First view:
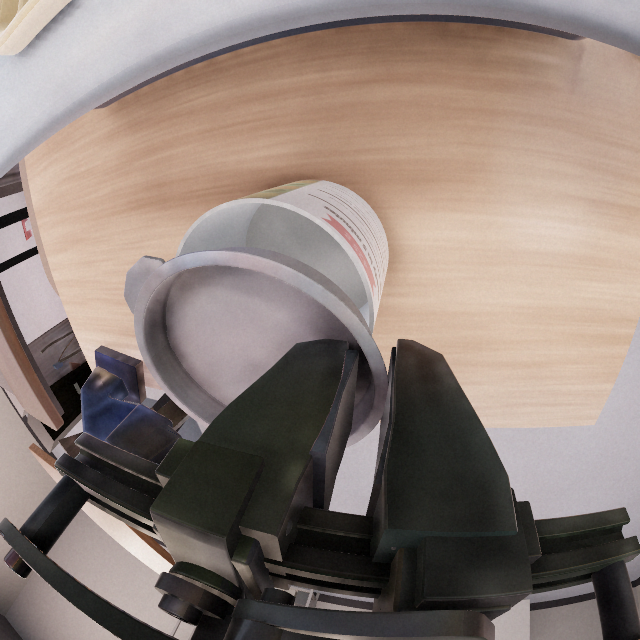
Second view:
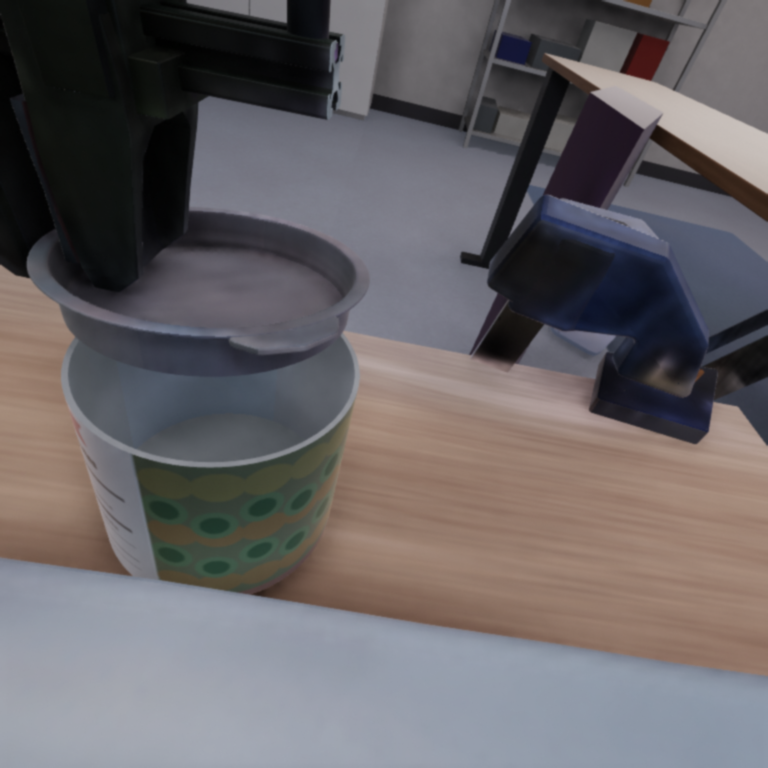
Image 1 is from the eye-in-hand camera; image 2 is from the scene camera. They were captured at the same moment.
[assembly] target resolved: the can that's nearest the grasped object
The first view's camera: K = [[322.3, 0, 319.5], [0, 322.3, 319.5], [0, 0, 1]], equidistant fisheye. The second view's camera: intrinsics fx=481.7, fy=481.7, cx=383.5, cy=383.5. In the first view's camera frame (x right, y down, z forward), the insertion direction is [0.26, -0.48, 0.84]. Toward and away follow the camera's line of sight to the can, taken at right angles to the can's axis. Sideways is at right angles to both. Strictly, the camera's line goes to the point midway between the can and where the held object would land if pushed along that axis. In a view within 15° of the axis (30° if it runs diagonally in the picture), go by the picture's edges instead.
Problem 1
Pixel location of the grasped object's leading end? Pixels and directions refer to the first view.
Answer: [262, 352]

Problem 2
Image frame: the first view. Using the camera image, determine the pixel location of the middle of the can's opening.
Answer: [261, 310]

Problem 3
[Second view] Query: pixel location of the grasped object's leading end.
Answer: [216, 300]

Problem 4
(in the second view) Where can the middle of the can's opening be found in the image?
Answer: [223, 357]

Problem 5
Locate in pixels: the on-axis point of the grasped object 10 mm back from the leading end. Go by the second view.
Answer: [215, 258]

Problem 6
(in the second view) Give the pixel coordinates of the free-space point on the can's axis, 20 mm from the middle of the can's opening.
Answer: [222, 280]

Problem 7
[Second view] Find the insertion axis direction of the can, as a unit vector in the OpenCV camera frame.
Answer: [-0.20, 0.74, 0.64]

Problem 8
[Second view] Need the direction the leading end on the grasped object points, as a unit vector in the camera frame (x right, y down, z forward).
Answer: [-0.17, 0.81, 0.56]

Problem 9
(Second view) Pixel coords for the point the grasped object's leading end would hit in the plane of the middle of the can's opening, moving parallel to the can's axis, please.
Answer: [217, 337]

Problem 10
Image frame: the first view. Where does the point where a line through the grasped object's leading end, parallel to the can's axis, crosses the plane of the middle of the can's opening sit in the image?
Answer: [276, 332]

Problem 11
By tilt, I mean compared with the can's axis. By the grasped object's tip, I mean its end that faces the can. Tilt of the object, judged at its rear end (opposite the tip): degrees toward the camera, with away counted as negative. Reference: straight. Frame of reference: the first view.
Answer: -2.8°

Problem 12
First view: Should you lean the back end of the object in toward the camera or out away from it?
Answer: toward

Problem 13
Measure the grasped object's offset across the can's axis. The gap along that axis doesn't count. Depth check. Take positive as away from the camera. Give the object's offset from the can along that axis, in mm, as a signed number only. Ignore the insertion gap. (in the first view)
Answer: +3

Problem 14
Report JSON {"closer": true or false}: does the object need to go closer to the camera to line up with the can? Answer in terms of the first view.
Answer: {"closer": true}

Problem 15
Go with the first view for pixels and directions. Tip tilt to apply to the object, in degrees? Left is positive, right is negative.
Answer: -5.8°

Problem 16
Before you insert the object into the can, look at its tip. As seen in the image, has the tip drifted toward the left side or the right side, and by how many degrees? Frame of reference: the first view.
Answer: The left side, 5.8 degrees
